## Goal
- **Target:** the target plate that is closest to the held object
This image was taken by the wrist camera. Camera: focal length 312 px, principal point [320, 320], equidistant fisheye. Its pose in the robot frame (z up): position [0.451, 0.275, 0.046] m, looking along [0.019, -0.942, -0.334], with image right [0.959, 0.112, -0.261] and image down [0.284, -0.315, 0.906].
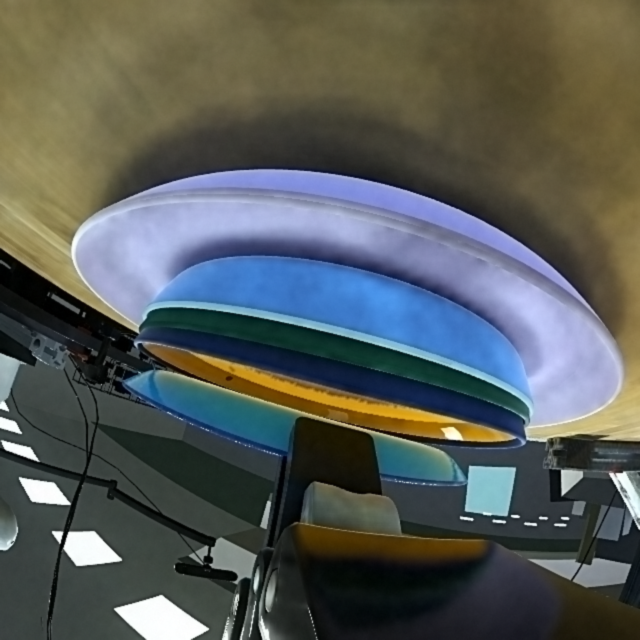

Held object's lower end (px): [300, 417]
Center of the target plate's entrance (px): [325, 412]
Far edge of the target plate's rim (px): [319, 418]
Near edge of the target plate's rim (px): [347, 391]
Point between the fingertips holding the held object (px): [323, 441]
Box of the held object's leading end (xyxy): [162, 367, 443, 449]
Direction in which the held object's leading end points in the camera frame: [0.27, -0.90, 0.34]
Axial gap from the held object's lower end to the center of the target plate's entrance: 5.0 mm
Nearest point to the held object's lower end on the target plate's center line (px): [322, 422]
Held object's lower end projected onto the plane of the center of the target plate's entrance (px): [303, 408]

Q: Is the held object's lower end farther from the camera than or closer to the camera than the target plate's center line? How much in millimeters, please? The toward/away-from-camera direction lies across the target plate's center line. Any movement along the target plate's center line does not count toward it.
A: Unclear from this view: somewhere between 6.0 mm farther and 35.0 mm farther. A closer look or another angle would help.

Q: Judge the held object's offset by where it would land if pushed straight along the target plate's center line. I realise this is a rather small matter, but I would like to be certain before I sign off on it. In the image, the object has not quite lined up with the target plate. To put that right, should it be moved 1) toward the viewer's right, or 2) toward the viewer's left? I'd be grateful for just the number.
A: 1

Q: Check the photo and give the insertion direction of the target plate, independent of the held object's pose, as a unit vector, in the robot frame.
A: [0.00, 0.00, -1.00]

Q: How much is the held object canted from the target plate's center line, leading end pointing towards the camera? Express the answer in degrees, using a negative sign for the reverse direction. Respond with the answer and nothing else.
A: -1

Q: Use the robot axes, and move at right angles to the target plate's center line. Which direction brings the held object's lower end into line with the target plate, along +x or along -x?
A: +x

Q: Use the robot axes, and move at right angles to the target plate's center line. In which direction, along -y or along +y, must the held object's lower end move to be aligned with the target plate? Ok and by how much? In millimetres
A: Can't tell exactly from this view: probably between 3.0 mm +y and 18.0 mm +y. I'd look again from closer, or from another side.

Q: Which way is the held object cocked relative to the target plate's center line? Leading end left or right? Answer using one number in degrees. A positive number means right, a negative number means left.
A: 0

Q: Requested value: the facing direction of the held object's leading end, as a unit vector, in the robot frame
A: [0.01, -0.01, -1.00]
